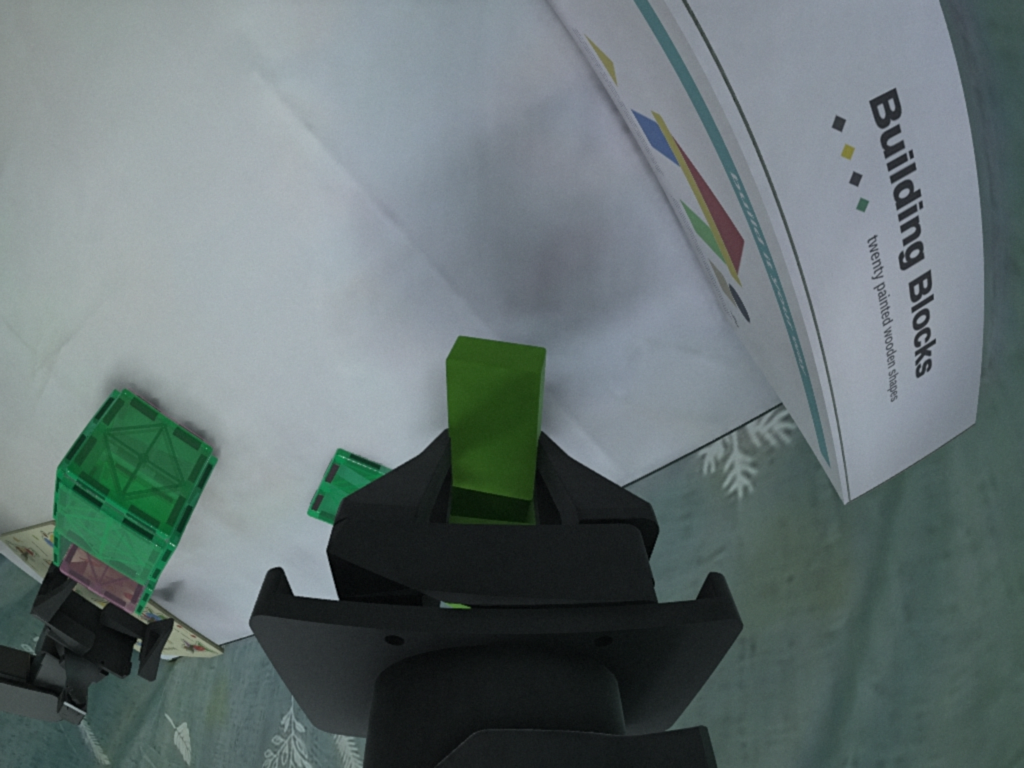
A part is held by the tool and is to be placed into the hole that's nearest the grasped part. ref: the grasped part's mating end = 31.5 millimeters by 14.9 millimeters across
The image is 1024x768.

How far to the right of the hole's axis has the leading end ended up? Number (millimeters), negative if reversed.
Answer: -2
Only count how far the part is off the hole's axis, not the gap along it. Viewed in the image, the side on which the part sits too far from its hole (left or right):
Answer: Left
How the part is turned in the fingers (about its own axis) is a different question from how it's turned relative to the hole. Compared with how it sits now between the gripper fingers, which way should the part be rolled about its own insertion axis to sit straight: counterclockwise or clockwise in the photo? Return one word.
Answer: counterclockwise
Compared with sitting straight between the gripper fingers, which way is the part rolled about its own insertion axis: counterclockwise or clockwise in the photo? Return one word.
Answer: clockwise
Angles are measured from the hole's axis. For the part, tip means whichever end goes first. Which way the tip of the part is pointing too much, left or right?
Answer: It points too much to the right.
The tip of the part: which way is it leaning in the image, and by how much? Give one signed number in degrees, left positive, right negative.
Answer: -6°
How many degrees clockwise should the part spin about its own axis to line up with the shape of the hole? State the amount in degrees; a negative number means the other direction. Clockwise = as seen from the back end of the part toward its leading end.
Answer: -11
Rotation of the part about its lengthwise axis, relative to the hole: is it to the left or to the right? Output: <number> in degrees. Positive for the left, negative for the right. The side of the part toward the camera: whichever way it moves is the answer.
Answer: 11
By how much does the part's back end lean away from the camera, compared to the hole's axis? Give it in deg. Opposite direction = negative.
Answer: -2
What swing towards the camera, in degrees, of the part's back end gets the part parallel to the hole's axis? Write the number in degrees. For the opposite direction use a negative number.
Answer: -2
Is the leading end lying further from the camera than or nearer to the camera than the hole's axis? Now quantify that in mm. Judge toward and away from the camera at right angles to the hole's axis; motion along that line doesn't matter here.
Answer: 10 mm nearer
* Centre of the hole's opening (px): [494, 501]
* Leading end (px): [495, 479]
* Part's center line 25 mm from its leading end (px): [498, 432]
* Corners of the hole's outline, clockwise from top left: [452, 478], [535, 487], [538, 524], [449, 515]
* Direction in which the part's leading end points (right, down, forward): [-0.07, 0.79, 0.61]
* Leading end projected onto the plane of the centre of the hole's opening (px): [485, 517]
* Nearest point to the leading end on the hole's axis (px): [504, 463]
